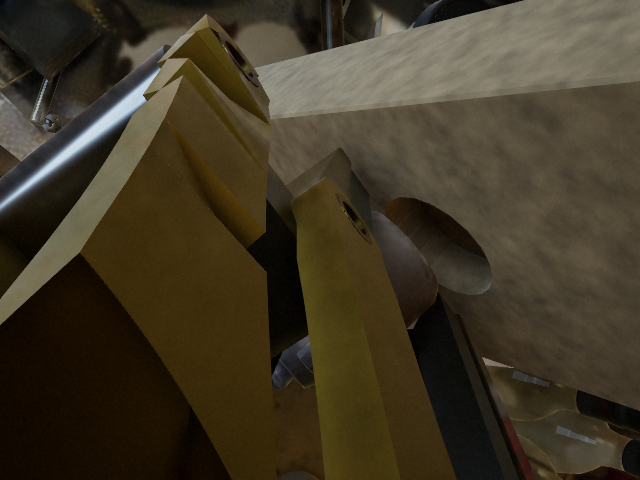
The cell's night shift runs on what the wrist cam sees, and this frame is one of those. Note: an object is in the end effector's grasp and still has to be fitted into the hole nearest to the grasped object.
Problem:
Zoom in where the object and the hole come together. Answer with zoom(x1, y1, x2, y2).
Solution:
zoom(280, 80, 520, 320)
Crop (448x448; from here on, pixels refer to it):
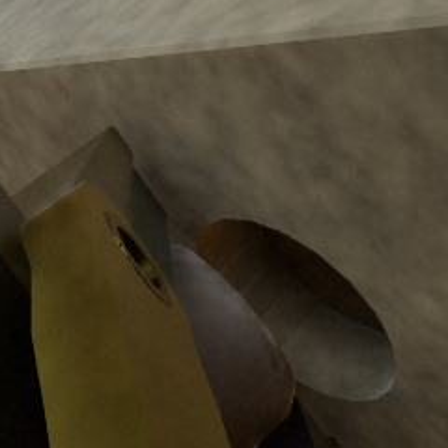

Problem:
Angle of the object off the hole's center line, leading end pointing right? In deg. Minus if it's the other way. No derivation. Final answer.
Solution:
5

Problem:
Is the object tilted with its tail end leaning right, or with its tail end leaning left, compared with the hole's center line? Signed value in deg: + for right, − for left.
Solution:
-5

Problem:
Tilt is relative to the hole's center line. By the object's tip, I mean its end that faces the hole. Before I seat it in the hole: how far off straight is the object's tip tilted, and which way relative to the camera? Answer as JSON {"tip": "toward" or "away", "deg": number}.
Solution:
{"tip": "toward", "deg": 10}

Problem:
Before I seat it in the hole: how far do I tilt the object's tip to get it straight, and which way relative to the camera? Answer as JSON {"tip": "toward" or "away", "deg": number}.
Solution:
{"tip": "away", "deg": 10}
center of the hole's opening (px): [290, 312]
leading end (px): [215, 315]
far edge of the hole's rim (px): [253, 349]
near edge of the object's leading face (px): [235, 286]
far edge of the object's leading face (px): [199, 339]
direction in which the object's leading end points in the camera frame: [0.74, -0.65, 0.19]
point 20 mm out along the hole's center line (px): [187, 427]
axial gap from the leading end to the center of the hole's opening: 7 mm
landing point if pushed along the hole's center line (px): [252, 275]
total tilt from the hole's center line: 11°
